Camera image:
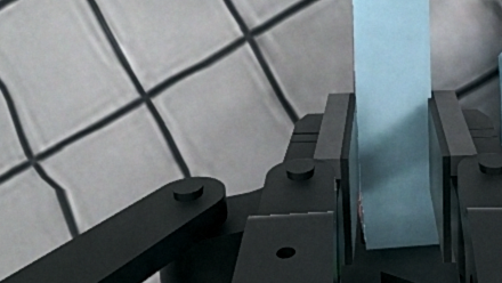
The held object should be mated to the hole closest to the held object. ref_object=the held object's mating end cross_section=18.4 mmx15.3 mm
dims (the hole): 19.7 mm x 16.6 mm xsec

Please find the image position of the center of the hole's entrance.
(397, 224)

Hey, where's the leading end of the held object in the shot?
(397, 228)

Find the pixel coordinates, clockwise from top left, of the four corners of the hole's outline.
(359, 208), (433, 205), (438, 241), (357, 244)

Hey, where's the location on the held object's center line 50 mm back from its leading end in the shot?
(392, 32)

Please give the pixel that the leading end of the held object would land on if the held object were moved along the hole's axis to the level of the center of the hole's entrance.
(397, 233)

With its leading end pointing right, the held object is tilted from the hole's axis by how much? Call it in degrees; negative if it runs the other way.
-0.9

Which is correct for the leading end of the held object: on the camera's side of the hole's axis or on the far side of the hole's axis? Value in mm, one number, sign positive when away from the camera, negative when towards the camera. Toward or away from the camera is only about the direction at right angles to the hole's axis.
-4.3

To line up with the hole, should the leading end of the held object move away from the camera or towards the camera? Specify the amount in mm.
Away, 4.3 mm

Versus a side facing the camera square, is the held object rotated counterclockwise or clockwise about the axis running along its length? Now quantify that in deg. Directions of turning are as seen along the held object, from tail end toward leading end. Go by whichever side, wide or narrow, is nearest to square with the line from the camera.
Counterclockwise, 6.4°

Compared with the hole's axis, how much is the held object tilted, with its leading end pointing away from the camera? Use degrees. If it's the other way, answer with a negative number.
1.0

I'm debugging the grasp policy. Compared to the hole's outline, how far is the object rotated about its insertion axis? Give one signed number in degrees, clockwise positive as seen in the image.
-6.1°

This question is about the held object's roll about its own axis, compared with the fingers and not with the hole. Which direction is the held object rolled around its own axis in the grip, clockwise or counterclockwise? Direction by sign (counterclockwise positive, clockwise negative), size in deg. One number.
5.3

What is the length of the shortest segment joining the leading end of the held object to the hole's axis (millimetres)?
4.3 mm
